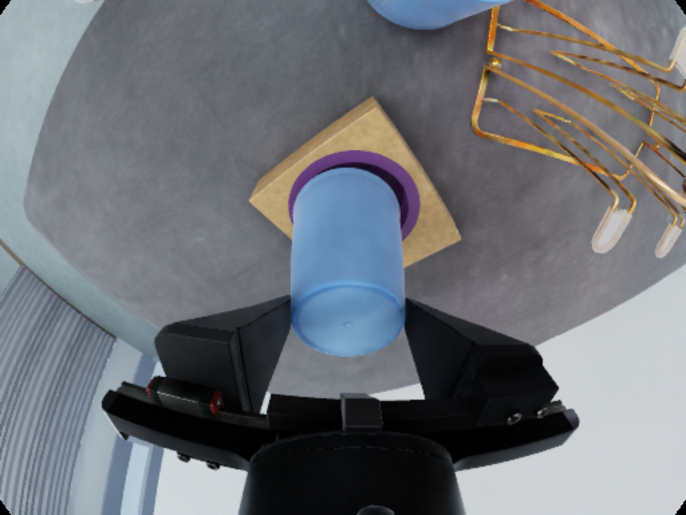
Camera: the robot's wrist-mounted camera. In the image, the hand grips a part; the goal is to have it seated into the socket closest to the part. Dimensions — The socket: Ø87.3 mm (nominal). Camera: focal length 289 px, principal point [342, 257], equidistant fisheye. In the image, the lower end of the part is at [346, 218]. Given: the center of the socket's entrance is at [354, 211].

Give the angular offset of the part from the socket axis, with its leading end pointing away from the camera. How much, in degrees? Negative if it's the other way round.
8.0
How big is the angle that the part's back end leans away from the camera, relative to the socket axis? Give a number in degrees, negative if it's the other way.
-8.0
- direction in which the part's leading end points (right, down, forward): [0.01, -0.59, 0.80]
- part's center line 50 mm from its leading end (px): [346, 255]
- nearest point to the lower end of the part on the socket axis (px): [354, 217]
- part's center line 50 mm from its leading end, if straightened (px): [346, 264]
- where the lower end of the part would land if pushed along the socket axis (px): [346, 212]
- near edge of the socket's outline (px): [354, 162]
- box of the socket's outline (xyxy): [300, 162, 408, 251]
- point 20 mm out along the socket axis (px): [354, 227]
